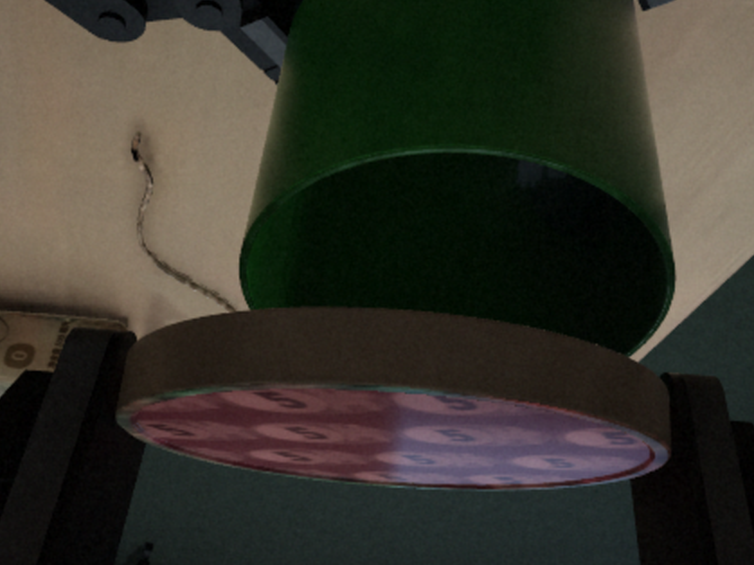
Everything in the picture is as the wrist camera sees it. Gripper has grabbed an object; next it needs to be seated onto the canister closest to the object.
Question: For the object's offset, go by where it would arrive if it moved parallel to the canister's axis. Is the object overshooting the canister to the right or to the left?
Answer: left
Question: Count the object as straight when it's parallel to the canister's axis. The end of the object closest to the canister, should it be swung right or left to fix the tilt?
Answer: It should be swung left.
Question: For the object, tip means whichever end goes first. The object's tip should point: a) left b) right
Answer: a
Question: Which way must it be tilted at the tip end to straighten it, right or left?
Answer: left
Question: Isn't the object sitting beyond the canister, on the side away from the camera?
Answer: No
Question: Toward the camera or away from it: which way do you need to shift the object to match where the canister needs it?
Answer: Away
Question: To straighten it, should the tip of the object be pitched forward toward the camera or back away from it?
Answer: The tip should be pitched back away from the camera.
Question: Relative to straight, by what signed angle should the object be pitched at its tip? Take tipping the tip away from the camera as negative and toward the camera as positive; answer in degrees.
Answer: -15°
